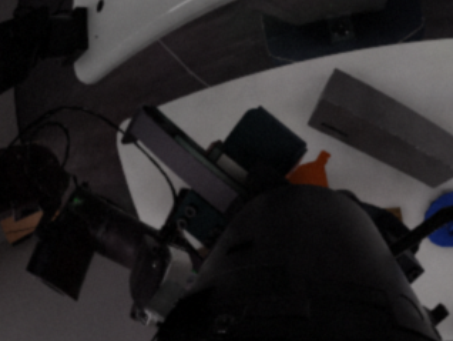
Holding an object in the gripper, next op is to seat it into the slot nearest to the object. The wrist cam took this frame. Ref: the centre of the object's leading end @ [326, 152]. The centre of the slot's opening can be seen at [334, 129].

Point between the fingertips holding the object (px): [305, 185]
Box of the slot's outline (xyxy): [320, 122, 348, 137]
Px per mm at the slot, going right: 1.2
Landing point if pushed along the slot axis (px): [334, 130]
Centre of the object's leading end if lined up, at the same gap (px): [326, 151]
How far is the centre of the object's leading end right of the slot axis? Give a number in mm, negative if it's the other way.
0.0
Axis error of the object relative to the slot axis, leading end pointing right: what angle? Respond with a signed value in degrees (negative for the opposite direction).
10.0
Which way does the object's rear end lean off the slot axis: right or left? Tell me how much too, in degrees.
10.0 degrees left
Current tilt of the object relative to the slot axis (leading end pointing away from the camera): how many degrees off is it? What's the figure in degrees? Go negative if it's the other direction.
2.8
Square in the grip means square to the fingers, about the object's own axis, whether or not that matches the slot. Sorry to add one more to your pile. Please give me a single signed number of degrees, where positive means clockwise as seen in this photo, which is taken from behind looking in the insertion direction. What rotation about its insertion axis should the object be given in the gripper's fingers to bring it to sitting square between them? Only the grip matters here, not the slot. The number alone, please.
12.0
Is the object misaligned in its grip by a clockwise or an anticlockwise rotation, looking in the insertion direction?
Anticlockwise
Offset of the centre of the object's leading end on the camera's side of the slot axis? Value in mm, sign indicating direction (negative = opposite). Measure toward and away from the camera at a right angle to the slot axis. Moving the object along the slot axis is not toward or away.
-1.6
